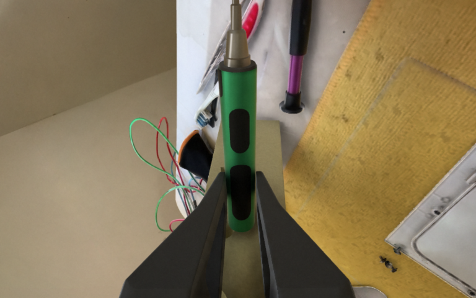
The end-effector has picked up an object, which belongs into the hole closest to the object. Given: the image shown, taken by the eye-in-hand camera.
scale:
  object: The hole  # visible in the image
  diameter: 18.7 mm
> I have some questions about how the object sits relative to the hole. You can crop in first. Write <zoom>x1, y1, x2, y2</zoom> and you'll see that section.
<zoom>160, 140, 290, 270</zoom>
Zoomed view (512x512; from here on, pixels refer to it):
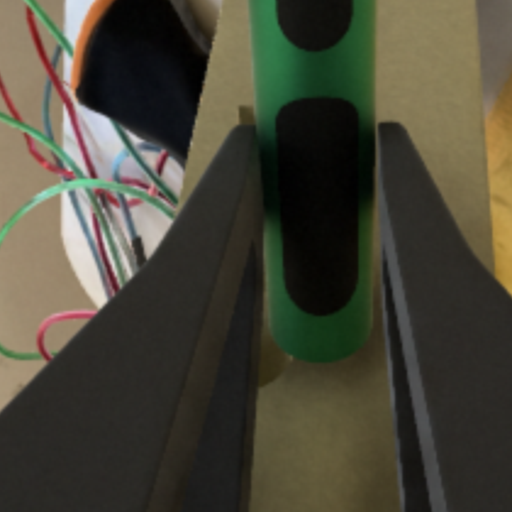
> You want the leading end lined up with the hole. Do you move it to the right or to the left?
left
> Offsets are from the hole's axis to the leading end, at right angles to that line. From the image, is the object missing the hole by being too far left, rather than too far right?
No
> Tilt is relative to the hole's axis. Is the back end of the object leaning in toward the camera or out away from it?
away
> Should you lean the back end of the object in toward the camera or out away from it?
toward
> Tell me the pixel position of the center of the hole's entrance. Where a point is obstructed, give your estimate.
[238, 338]
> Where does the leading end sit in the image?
[320, 323]
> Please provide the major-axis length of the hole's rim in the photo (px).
120
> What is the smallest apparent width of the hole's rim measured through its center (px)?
103
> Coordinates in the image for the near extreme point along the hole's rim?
[240, 392]
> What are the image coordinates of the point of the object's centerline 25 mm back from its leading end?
[317, 204]
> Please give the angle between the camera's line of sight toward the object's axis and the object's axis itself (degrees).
40
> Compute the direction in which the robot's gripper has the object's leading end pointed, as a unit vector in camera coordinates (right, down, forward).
[0.02, 0.82, 0.57]
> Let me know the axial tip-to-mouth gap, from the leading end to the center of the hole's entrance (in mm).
3.1
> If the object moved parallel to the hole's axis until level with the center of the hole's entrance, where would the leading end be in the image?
[321, 335]
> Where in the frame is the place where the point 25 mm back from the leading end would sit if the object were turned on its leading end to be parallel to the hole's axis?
[317, 216]
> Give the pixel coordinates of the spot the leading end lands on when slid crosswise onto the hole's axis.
[236, 326]
